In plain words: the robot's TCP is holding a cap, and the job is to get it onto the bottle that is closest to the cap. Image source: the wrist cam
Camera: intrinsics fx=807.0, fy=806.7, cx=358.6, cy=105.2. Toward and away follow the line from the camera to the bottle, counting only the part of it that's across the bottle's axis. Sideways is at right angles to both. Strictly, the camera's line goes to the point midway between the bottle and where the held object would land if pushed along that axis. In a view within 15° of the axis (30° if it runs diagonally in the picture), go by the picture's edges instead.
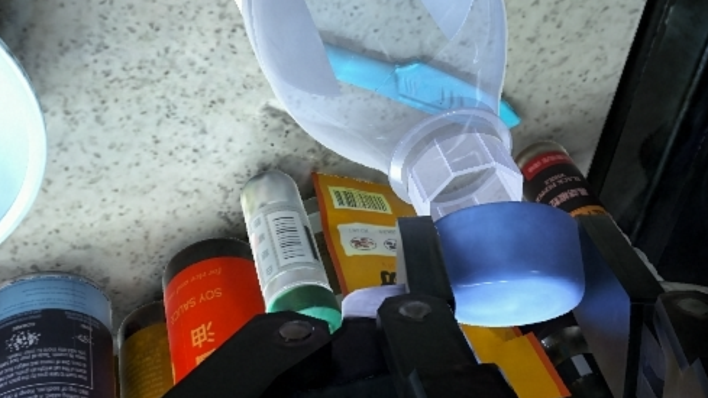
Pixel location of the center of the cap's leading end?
(499, 234)
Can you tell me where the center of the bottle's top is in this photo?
(473, 204)
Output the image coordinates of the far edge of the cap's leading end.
(519, 260)
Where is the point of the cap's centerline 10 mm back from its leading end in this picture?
(505, 279)
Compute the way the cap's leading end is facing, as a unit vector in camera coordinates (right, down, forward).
[-0.01, -0.84, 0.55]
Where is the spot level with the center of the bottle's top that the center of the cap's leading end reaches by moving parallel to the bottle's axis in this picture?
(465, 172)
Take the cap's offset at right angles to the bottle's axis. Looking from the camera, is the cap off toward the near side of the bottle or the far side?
Near side
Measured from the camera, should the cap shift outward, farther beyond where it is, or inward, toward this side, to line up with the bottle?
Outward
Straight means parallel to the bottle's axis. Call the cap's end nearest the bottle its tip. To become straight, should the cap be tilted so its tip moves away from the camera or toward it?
It should be tilted so its tip moves away from the camera.
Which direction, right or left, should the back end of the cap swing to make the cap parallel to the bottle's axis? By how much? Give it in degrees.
20° right
